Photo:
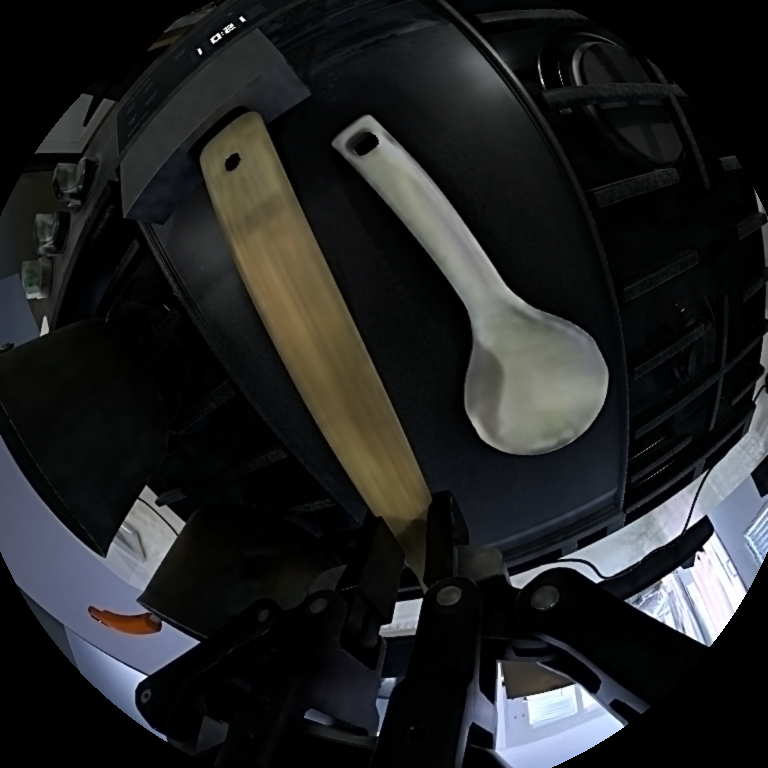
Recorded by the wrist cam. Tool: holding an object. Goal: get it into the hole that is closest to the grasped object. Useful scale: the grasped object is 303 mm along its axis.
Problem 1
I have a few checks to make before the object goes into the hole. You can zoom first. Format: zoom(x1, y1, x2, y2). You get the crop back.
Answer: zoom(30, 20, 400, 390)
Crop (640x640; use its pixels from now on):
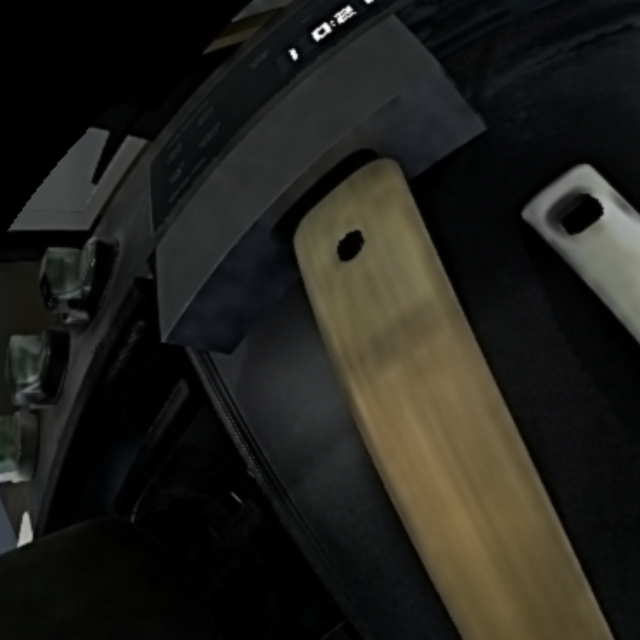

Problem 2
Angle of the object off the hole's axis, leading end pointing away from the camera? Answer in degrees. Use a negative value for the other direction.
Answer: -5

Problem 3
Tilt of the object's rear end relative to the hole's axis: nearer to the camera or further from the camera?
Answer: Further

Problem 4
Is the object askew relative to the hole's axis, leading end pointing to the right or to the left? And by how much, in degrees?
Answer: 0 degrees

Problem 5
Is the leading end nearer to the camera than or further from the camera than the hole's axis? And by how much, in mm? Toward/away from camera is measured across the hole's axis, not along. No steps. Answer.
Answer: 0 mm
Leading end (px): (339, 195)
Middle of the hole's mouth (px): (320, 196)
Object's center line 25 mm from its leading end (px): (371, 275)
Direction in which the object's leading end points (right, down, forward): [-0.43, -0.89, -0.18]
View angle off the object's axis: 42 degrees
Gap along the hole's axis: 2 mm
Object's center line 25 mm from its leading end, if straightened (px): (369, 269)
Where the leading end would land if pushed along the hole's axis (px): (337, 189)
